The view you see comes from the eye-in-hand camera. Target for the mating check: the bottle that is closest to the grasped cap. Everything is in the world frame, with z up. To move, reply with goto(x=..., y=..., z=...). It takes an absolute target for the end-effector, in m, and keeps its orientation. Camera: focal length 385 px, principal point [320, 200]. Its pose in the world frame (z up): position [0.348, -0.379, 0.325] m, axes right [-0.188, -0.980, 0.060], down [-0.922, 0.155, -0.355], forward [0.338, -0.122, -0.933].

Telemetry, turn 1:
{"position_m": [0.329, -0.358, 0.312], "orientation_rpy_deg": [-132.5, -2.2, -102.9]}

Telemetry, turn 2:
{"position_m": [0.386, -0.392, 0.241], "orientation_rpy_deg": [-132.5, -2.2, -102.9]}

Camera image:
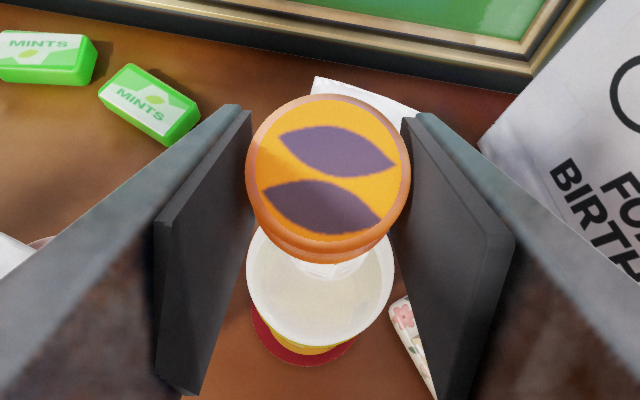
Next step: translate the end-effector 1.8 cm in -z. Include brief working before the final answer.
Now at [0.386, -0.392, 0.241]
Move by [0.000, 0.000, -0.018]
x: 0.386 + 0.000 = 0.386
y: -0.392 + 0.000 = -0.392
z: 0.241 - 0.018 = 0.223
Answer: goto(x=0.386, y=-0.392, z=0.223)
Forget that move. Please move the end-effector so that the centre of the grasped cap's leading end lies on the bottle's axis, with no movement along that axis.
goto(x=0.387, y=-0.397, z=0.241)
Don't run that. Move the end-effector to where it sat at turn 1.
goto(x=0.329, y=-0.358, z=0.312)
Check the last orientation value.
[-132.5, -2.2, -102.9]
